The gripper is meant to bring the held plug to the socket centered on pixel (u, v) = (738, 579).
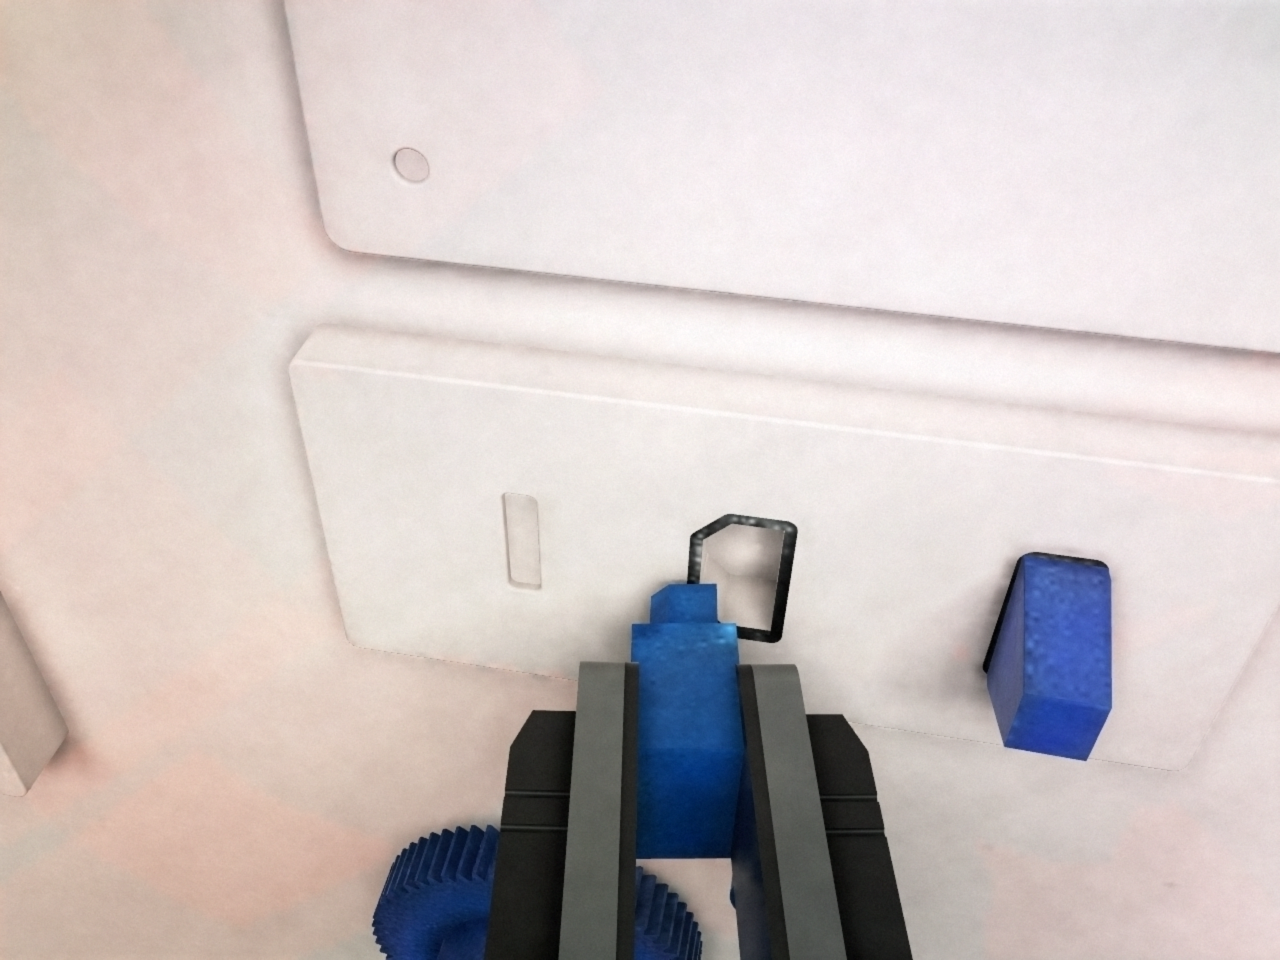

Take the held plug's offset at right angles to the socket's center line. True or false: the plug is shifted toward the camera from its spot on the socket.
False

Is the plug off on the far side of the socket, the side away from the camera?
Yes

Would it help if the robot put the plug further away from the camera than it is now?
No

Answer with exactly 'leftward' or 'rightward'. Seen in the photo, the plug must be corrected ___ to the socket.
rightward

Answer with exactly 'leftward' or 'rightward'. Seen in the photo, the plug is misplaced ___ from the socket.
leftward

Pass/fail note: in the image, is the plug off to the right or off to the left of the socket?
Off to the left

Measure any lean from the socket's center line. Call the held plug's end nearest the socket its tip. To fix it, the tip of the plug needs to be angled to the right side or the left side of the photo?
It needs to be angled to the right side.

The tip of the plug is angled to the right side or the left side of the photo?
It is angled to the left side.

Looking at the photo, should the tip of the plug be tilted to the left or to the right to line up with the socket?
To the right.
